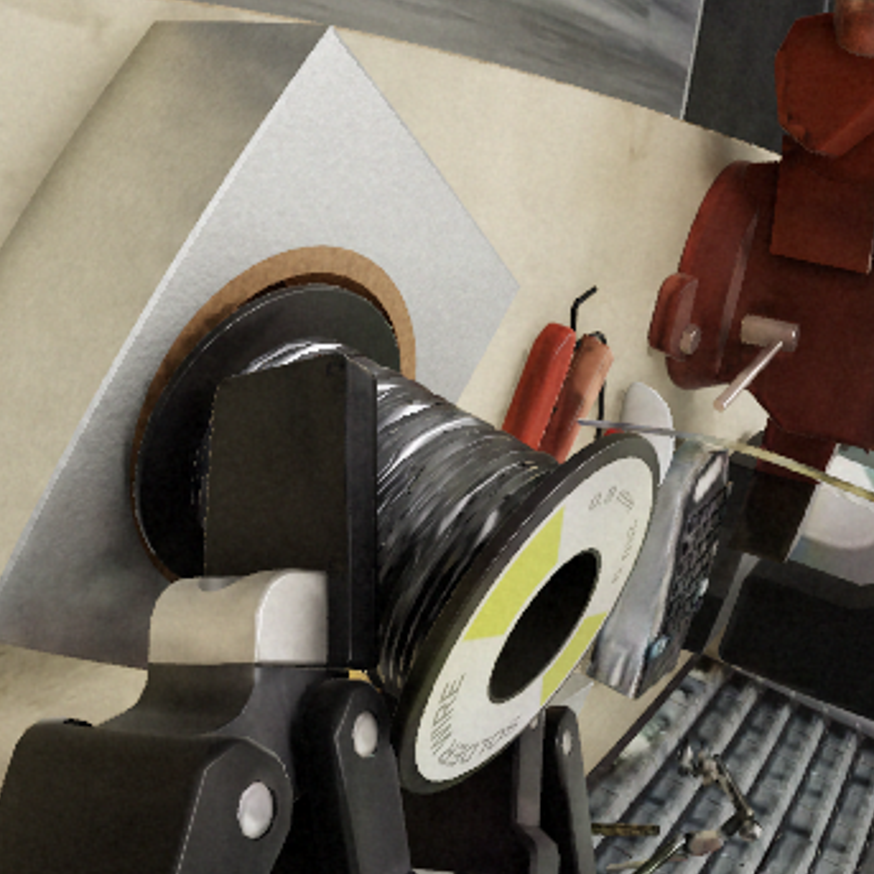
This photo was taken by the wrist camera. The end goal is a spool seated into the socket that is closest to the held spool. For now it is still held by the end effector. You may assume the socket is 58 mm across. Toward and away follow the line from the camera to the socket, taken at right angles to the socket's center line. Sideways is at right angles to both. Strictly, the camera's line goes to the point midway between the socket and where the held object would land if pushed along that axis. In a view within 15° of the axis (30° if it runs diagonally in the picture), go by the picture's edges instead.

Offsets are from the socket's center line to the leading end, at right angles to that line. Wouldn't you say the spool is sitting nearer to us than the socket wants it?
Yes

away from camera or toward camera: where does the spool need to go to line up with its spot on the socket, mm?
away from camera, 7.2 mm
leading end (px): (277, 442)
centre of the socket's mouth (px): (292, 433)
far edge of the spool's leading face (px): (359, 485)
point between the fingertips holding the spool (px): (381, 415)
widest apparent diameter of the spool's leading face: 332 px
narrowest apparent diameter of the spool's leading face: 217 px
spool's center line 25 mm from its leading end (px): (385, 517)
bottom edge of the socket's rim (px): (213, 577)
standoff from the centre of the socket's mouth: 0.41 cm
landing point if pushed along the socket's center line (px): (261, 432)
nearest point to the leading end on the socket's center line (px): (308, 442)
